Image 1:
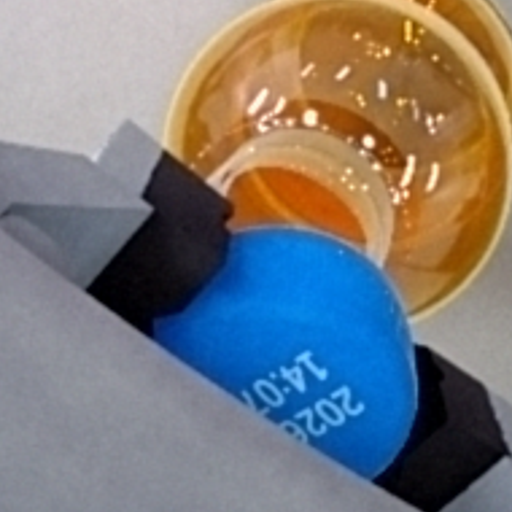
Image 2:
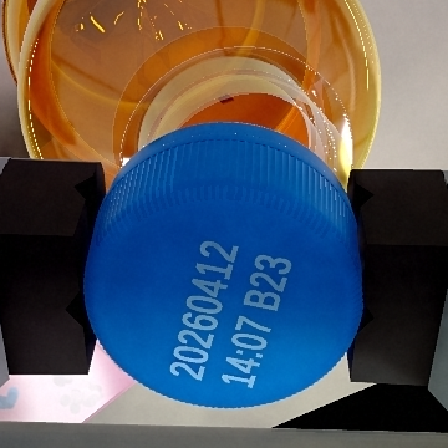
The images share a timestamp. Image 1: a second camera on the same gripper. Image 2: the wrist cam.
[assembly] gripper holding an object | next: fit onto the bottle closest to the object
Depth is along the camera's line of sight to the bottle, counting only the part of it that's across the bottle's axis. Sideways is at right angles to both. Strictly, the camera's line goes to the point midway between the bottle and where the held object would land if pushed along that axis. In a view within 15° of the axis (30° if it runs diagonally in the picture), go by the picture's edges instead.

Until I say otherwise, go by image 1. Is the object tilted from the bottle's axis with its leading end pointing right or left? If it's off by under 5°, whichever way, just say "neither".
left

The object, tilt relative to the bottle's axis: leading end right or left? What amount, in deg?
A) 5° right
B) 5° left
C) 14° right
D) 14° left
D

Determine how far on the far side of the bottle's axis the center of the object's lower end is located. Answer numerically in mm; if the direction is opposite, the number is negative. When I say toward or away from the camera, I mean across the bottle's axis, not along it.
1

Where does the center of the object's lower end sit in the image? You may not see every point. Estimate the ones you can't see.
[278, 337]

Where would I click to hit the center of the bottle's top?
[282, 246]

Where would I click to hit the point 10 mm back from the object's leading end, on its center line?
[275, 392]

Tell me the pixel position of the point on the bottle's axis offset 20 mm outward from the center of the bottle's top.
[232, 318]

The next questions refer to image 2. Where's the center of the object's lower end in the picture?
[228, 234]

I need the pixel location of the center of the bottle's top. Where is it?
[244, 174]

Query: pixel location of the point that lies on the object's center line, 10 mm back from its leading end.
[223, 287]

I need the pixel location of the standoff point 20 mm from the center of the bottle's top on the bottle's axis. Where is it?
[282, 243]

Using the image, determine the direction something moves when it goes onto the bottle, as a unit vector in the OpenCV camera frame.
[-0.21, -0.43, 0.88]

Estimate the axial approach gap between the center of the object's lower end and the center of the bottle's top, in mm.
17 mm

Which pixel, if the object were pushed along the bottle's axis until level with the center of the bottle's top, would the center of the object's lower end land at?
[203, 177]

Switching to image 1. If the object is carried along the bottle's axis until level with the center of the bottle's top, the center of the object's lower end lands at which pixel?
[313, 274]

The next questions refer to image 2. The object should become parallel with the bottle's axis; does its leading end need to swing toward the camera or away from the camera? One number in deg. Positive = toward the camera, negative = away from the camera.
0
